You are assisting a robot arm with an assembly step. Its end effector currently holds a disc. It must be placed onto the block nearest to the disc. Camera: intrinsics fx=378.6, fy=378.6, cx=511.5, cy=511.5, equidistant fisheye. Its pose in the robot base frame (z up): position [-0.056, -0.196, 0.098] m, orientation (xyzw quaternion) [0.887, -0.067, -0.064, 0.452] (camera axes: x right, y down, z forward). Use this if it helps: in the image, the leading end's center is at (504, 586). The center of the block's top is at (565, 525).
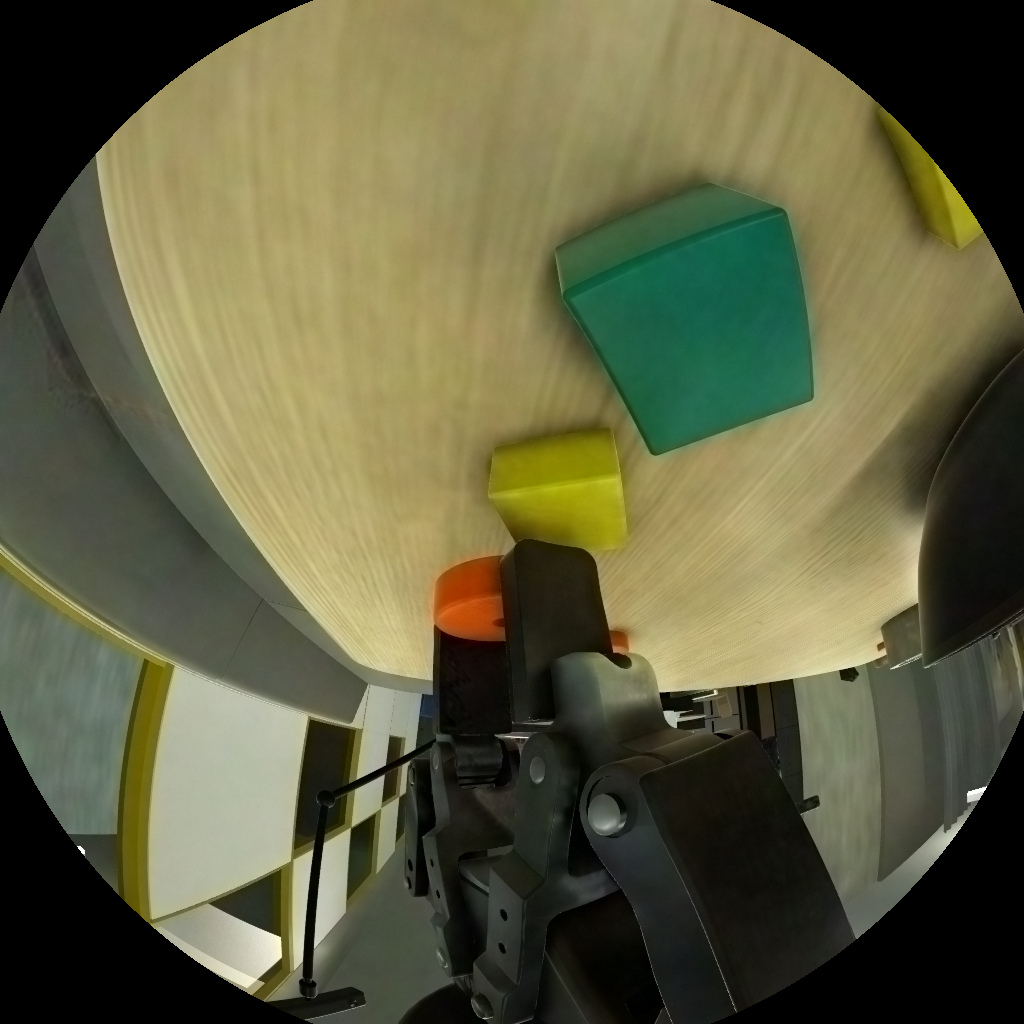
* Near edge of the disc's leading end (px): (499, 552)
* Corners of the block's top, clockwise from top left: (485, 496), (620, 475), (628, 548), (523, 560)
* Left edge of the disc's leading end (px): (435, 590)
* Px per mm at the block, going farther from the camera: 2.2
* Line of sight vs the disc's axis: 66.2 degrees
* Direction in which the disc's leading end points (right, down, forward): [-0.07, -0.82, 0.57]
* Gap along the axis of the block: 12 mm
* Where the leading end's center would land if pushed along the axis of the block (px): (506, 548)

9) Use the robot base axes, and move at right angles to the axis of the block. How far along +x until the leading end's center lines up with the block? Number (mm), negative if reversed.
17

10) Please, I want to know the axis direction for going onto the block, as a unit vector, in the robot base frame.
[0.00, 0.00, -1.00]

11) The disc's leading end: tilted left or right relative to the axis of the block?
Left

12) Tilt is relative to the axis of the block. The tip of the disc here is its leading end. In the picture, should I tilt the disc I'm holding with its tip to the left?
No

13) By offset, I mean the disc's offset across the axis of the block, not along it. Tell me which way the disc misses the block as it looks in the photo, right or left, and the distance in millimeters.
Left, 15 millimeters

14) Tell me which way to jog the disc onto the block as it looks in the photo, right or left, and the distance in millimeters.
Right, 15 millimeters

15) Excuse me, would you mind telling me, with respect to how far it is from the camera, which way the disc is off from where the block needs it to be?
Too far from the camera

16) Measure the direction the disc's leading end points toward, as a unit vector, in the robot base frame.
[-0.12, 0.04, -0.99]

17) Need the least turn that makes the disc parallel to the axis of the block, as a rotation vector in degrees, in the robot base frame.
[-2, -7, 0]
